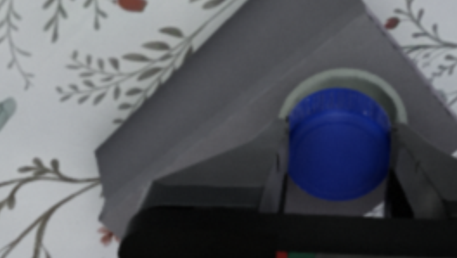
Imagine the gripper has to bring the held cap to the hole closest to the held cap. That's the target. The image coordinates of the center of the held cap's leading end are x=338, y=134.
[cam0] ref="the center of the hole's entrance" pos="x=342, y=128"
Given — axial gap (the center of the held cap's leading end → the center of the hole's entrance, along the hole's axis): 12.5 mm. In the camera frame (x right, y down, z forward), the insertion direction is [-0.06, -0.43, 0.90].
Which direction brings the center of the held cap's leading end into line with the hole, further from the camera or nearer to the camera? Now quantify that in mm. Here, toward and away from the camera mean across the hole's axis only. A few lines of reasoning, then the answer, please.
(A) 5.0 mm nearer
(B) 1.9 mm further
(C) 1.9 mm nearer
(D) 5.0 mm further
Leading end at x=338, y=134, hole at x=342, y=128
Gap along the axis ≈ 12.5 mm
Pushed straight in, it lands at x=334, y=115
Its miss has a component of 14.9 px nearer to the camera
Scale that way ≈ 3.0 px/mm
Offset = 14.9 / 3.0 = 5.0 mm
So: D
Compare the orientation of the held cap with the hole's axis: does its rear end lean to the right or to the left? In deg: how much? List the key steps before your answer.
Leading end at x=338, y=134
10 mm back along its center line: x=337, y=154
If it were straight, that would be at x=341, y=152
The difference has a component of 3.6 px to the left
At about 3.73 px/mm, that's 3.6 / 3.73 = 1.0 mm
Its rear end leans asin(1.0 / 10) = 6° that way, so its leading end points to the right
So: 6° left
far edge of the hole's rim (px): x=351, y=177
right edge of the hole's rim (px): x=399, y=118
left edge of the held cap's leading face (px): x=285, y=141
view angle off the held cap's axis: 32°
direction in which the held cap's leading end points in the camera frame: [0.02, -0.50, 0.87]
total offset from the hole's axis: 5.2 mm
